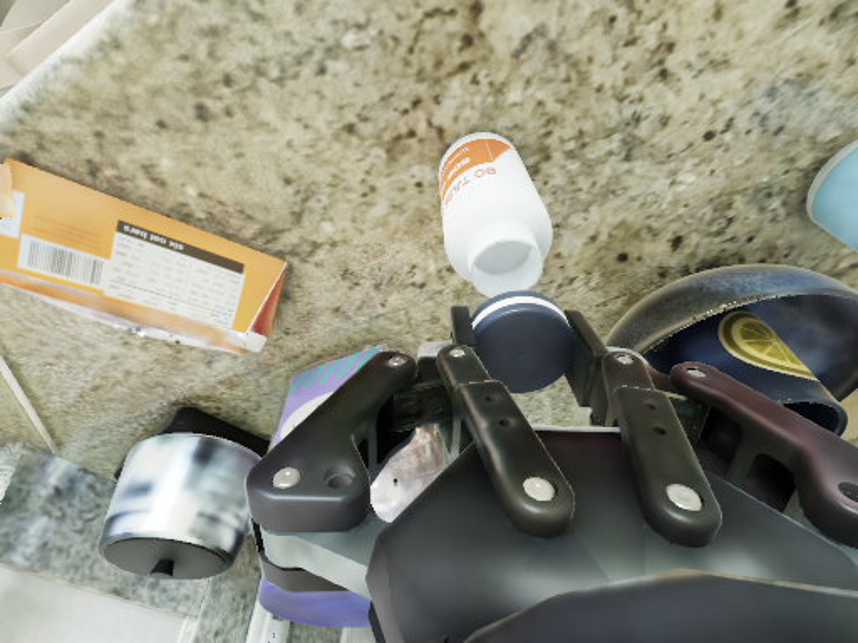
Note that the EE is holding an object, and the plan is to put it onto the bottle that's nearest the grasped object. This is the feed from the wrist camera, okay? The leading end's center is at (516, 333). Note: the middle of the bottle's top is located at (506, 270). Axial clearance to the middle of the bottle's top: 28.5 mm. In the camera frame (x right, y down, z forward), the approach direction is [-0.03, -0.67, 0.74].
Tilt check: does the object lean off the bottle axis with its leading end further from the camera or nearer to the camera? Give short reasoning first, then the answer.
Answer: If it were straight, the object would be seen about 45° from end-on
It's seen about 35° from end-on
Its back end leans 45 - 35 = 10° nearer to the camera, so its leading end points further from the camera
Answer: further
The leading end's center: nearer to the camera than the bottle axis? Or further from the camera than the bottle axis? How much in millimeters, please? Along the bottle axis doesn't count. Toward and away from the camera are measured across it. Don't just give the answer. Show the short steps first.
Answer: Leading end at (516, 333), bottle at (506, 270)
Gap along the axis ≈ 28.5 mm
Pushed straight on, it lands at (504, 289)
Its miss has a component of 18.2 px further from the camera
Scale that way ≈ 1.79 px/mm
Offset = 18.2 / 1.79 = 10.2 mm
Answer: further, 10.2 mm
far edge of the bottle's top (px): (513, 297)
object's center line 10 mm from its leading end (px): (519, 348)
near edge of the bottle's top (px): (498, 240)
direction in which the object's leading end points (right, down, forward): [0.03, -0.54, 0.84]
